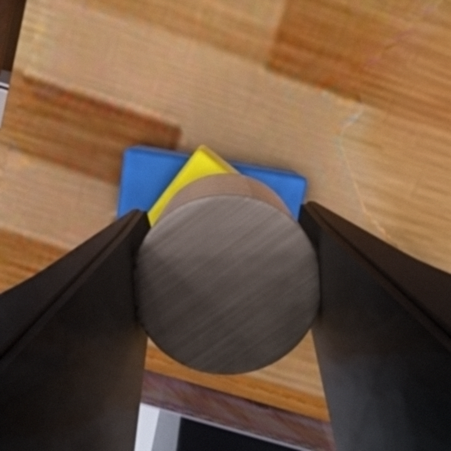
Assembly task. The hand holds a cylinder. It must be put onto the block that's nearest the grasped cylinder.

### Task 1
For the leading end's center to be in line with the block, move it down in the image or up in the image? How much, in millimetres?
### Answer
3.5 mm down
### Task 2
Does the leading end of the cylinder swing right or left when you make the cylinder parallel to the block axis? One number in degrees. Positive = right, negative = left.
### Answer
0
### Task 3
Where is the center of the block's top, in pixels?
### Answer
(211, 226)
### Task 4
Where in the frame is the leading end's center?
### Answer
(225, 242)
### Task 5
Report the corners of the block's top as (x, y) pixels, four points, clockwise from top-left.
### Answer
(198, 147), (289, 219), (222, 300), (132, 233)
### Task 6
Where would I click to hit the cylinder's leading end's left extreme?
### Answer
(155, 242)
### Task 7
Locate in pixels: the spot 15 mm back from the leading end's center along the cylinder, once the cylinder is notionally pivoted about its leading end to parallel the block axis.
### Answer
(226, 262)
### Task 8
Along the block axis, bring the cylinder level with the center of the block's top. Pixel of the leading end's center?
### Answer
(224, 214)
